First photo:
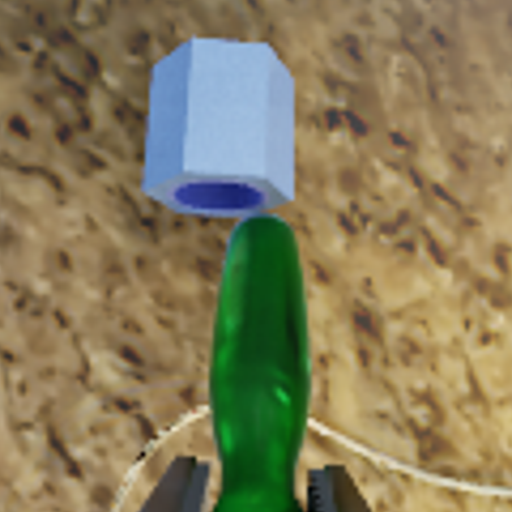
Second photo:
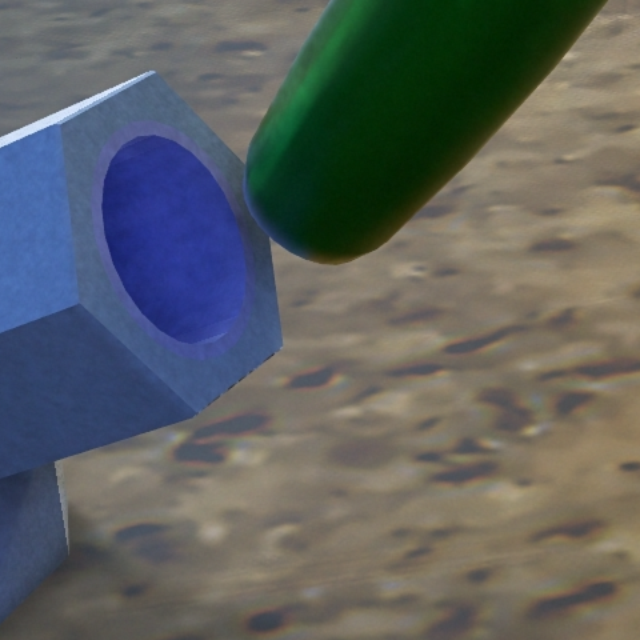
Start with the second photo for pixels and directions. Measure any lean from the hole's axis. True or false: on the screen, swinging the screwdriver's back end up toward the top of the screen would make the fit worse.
True
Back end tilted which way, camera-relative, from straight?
Toward the camera.
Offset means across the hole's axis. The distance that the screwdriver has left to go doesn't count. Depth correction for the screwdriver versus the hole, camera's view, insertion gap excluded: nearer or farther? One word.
nearer
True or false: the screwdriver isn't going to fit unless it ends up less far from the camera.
True
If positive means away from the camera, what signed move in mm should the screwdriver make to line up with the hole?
-13.3 mm
